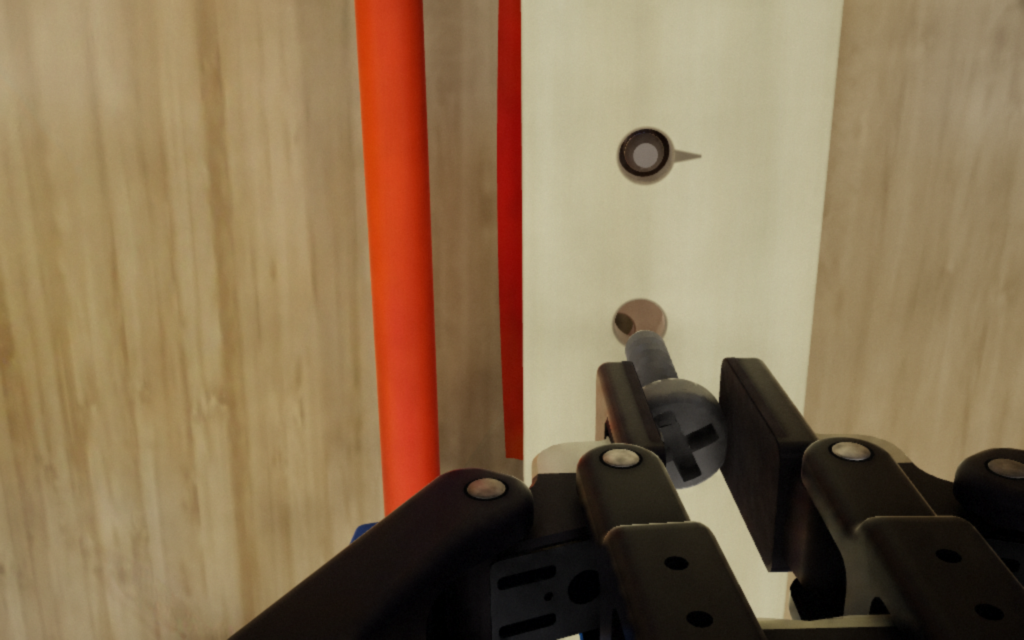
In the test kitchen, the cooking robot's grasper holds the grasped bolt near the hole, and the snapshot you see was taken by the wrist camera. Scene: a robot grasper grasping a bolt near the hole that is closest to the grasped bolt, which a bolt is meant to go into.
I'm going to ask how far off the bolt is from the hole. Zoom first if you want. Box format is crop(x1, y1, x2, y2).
crop(570, 240, 720, 390)
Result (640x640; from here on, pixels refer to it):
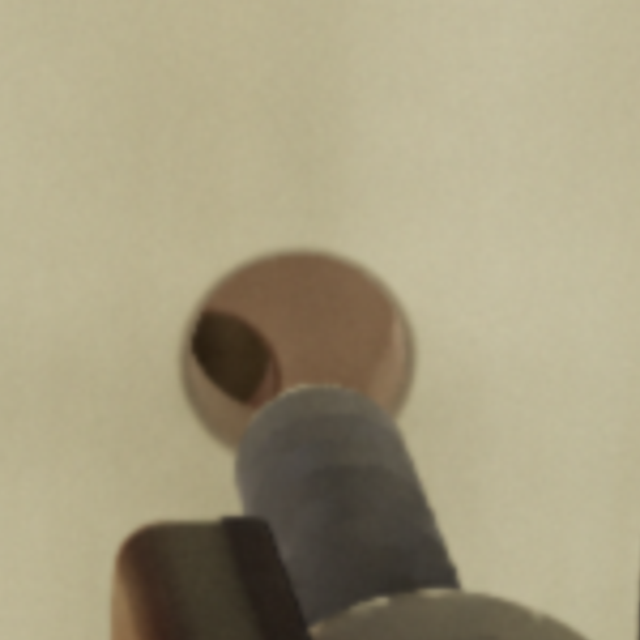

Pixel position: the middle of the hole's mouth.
(297,361)

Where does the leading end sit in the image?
(309,433)

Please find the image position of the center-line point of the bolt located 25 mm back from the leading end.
(375,630)

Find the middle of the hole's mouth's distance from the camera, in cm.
22.6 cm

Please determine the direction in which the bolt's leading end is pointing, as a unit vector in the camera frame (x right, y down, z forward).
[0.00, -0.35, 0.94]

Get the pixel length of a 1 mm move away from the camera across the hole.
16.8

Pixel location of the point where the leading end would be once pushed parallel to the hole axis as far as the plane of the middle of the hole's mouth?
(297,366)

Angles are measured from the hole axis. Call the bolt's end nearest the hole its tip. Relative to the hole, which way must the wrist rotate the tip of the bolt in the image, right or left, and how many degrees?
Right, 3 degrees

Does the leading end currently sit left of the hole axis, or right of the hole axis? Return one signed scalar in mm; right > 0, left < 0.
-0.1

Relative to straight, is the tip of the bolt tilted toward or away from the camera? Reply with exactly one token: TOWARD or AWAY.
TOWARD

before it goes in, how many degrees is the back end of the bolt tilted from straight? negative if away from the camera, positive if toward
-3°
